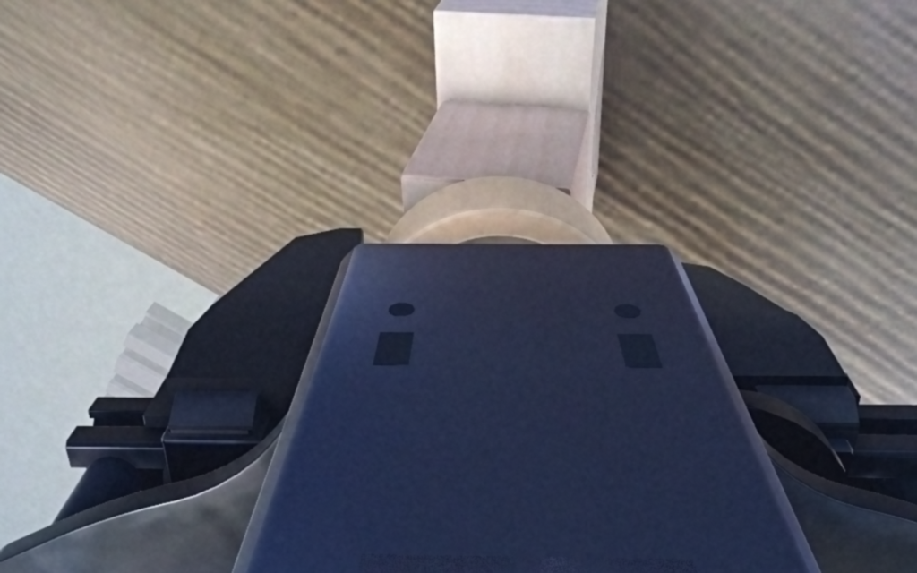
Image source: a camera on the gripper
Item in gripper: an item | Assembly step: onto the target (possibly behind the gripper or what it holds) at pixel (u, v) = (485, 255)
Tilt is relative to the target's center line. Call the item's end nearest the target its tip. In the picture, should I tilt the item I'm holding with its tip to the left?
No

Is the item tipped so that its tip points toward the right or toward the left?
Its tip points toward the left.

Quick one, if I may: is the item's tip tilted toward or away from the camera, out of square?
Away

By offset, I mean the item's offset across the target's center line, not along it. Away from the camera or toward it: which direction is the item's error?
Away from the camera.

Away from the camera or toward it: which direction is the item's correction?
Toward the camera.

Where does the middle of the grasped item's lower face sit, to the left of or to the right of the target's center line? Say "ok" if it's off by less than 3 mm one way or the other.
right

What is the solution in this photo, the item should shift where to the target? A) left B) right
A
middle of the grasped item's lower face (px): (497, 294)
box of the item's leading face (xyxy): [372, 176, 622, 399]
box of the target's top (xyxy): [397, 173, 574, 331]
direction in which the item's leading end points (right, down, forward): [0.03, -0.42, 0.91]
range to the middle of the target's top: 15.1 cm
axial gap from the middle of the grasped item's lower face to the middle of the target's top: 7.1 mm
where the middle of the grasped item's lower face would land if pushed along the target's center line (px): (504, 270)
